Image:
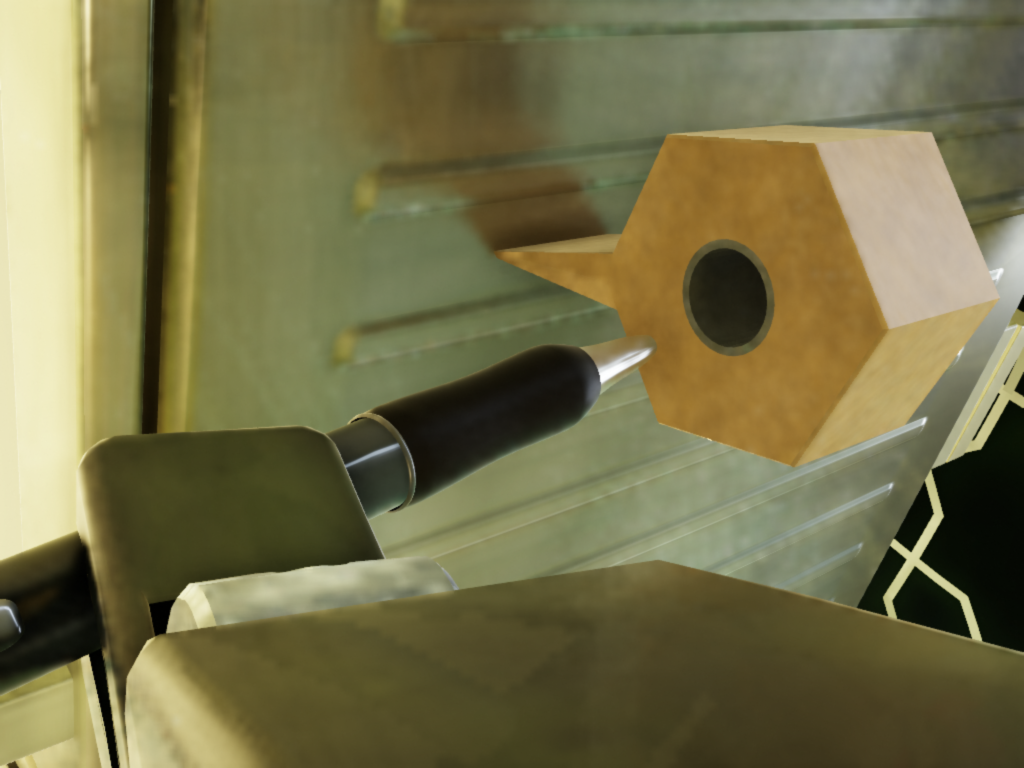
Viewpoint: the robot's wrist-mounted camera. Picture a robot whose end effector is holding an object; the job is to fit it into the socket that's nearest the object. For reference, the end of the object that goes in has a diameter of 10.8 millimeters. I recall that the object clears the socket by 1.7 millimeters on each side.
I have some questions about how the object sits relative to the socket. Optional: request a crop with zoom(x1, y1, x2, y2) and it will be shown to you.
zoom(270, 30, 800, 560)
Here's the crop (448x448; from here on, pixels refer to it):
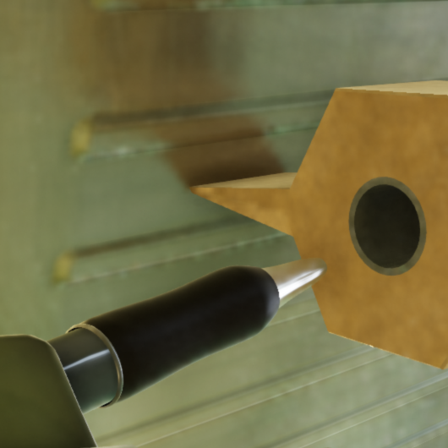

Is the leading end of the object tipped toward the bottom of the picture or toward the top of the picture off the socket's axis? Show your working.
Leading end at (320, 266)
30 mm back along its center line: (192, 322)
If it were straight, that would be at (169, 303)
The difference has a component of 23.2 px toward the bottom of the picture
At about 7.31 px/mm, that's 23.2 / 7.31 = 3.2 mm
Its back end leans asin(3.2 / 30) = 6° that way, so its leading end points toward the top of the picture
Answer: up

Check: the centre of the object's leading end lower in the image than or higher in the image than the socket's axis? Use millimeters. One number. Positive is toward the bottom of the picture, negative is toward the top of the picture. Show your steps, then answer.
Leading end at (320, 266), socket at (386, 226)
Gap along the axis ≈ 16.8 mm
Pushed straight in, it lands at (390, 249)
Its miss has a component of 23.3 px toward the bottom of the picture
Scale that way ≈ 5.95 px/mm
Offset = 23.3 / 5.95 = 3.9 mm
Answer: 3.9

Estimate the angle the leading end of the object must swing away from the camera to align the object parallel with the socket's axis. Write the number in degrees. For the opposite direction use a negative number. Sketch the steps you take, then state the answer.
Leading end at (320, 266)
30 mm back along its center line: (192, 322)
If it were straight, that would be at (169, 303)
The difference has a component of 16.1 px nearer to the camera
At about 4.28 px/mm, that's 16.1 / 4.28 = 3.8 mm
Its back end leans asin(3.8 / 30) = 7° that way, so its leading end points further from the camera
Answer: -7

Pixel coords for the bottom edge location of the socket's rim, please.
(395, 268)

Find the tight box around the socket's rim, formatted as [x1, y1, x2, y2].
[354, 184, 420, 268]

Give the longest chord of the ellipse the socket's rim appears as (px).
84

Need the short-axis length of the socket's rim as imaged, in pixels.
65

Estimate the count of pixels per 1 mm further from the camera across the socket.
4.6

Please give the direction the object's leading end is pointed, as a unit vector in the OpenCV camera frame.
[0.66, -0.28, 0.70]
